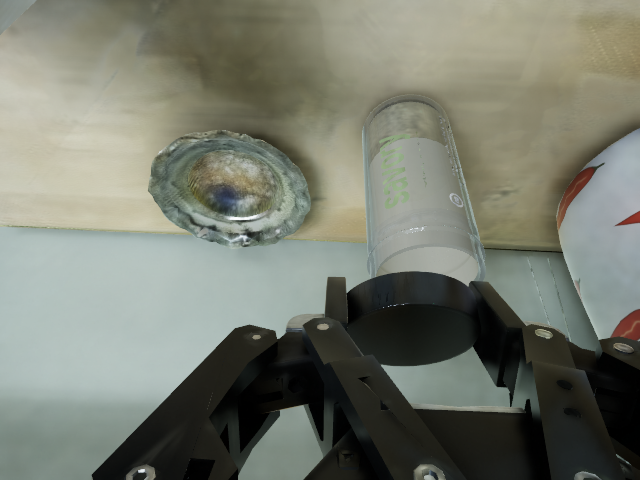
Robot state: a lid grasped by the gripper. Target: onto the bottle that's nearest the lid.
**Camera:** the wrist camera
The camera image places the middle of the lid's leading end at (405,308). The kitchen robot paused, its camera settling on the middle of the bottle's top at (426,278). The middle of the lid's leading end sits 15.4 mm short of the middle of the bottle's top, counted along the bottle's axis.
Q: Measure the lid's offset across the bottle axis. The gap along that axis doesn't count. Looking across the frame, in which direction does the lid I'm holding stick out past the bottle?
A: To the left.
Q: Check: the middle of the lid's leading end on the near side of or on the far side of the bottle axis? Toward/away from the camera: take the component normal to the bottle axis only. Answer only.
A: near side
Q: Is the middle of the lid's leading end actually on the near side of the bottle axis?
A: yes
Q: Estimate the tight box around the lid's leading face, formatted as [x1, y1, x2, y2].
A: [339, 270, 475, 338]
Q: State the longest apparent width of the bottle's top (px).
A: 117 px
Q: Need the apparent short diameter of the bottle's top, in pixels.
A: 63 px
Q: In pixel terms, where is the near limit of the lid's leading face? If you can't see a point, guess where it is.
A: (399,271)
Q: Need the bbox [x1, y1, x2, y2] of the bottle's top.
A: [370, 243, 486, 307]
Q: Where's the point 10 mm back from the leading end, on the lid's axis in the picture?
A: (408,332)
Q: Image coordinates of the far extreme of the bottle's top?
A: (429,307)
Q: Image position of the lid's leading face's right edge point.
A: (475,302)
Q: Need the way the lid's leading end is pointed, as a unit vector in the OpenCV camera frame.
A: [0.03, -0.78, 0.63]
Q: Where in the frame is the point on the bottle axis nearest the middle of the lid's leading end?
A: (432,311)
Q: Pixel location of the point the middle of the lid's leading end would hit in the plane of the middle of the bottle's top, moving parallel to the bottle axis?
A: (402,275)
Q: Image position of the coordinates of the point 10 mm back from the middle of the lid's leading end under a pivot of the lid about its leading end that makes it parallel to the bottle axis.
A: (408,332)
